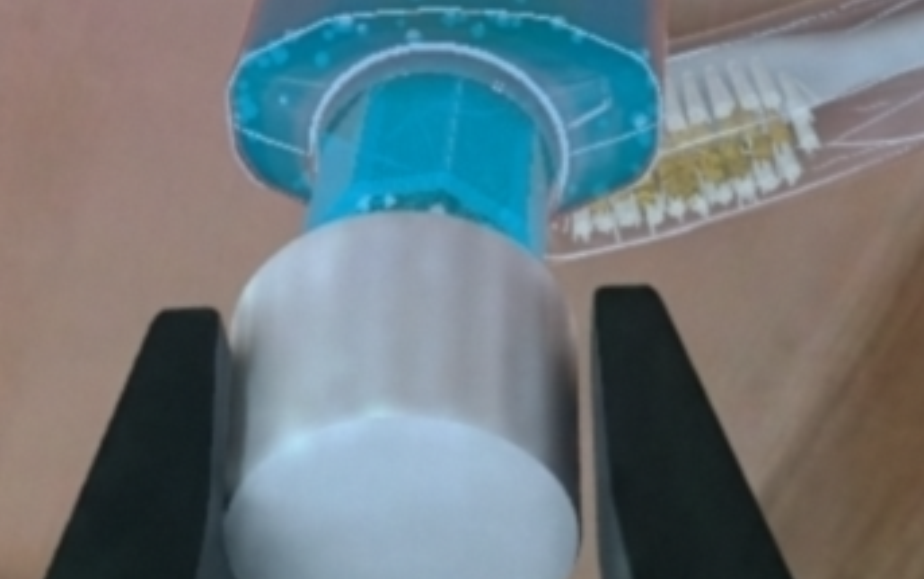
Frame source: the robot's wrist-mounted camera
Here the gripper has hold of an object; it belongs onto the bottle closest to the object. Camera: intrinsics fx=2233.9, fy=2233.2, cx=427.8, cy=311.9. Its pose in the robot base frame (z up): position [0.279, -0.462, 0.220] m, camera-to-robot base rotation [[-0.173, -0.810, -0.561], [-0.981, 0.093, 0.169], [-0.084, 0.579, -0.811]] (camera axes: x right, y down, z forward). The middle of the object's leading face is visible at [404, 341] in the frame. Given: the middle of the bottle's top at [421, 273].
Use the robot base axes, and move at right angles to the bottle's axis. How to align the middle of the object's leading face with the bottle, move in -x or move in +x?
-x

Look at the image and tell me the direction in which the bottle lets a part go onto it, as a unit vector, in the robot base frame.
[0.00, 0.00, -1.00]

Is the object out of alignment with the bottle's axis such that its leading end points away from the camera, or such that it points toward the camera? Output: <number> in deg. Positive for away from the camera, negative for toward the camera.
-6

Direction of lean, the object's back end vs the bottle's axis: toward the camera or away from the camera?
away

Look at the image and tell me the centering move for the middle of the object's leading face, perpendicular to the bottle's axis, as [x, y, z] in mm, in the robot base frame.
[-4.5, 1.0, 0.0]

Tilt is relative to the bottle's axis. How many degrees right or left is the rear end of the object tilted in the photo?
5° right.

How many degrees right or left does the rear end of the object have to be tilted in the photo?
5° left.

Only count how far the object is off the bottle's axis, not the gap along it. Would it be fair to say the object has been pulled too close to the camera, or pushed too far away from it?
pulled

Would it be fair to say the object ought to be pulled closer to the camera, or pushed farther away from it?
pushed
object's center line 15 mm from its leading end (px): [401, 506]
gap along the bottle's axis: 14.7 mm
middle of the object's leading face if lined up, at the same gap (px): [402, 396]
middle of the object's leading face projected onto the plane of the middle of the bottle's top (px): [423, 220]
